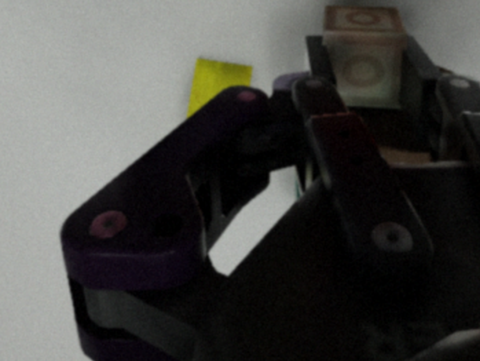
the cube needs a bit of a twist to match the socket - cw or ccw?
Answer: ccw

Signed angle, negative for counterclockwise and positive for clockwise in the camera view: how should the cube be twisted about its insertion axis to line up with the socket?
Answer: -7°

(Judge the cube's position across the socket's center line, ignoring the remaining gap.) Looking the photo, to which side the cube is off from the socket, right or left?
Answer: Left

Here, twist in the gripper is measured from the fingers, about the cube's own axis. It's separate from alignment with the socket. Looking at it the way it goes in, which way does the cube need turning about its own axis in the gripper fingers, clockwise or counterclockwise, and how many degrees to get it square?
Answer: 7° counterclockwise
